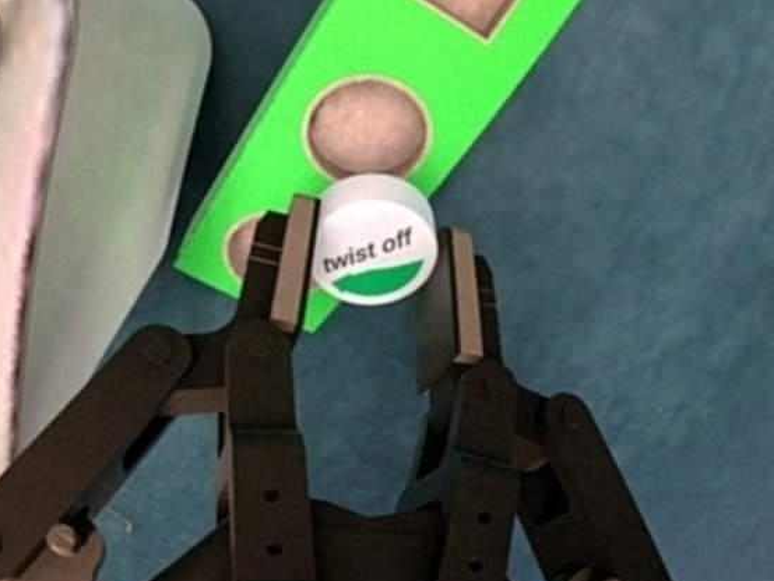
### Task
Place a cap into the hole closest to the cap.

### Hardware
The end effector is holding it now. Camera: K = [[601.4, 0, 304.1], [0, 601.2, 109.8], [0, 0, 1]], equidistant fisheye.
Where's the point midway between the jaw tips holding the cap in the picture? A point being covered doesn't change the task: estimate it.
[371, 253]
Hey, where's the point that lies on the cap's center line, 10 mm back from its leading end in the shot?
[372, 251]
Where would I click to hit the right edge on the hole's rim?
[426, 134]
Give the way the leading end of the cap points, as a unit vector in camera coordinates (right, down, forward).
[0.05, -0.40, 0.92]
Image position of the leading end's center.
[370, 228]
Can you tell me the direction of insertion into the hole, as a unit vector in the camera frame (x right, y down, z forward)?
[0.09, -0.43, 0.90]
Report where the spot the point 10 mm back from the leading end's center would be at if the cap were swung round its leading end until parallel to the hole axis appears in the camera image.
[370, 252]
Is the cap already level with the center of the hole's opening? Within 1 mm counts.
no
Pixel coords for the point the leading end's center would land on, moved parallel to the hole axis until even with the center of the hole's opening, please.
[370, 174]
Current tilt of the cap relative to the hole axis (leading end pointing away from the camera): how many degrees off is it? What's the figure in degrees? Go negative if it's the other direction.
2
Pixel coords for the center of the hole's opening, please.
[367, 135]
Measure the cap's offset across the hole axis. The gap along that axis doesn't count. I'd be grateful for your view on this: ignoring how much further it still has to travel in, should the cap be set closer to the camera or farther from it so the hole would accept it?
closer
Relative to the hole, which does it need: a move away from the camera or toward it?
toward
